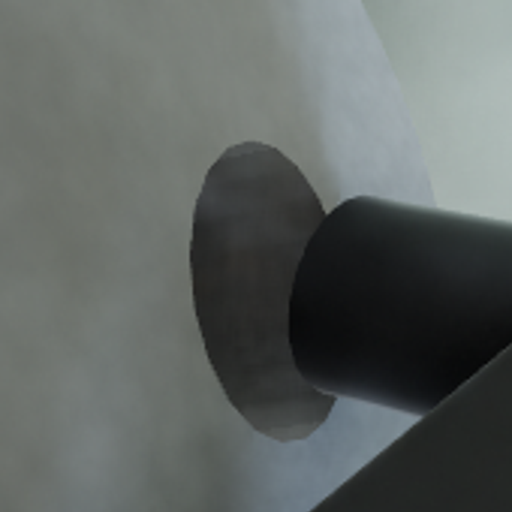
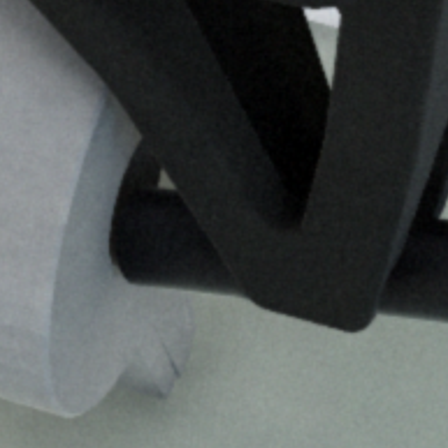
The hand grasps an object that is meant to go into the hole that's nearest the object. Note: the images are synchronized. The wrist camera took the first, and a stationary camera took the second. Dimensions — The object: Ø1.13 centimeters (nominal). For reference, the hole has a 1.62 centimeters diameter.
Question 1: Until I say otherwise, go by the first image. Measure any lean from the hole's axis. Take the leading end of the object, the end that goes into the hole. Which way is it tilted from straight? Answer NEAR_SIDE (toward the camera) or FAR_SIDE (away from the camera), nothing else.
FAR_SIDE

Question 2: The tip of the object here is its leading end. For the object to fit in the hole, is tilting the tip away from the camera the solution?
No

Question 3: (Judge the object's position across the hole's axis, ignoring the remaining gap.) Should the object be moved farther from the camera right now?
No

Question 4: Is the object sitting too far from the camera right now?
Yes

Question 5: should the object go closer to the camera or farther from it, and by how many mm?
closer to the camera, 4 mm

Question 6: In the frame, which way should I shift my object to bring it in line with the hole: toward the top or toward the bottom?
top

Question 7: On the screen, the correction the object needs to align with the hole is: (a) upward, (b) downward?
(a) upward

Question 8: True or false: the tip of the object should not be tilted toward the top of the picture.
True

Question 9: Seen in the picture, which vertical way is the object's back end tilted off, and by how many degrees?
Down, 19°
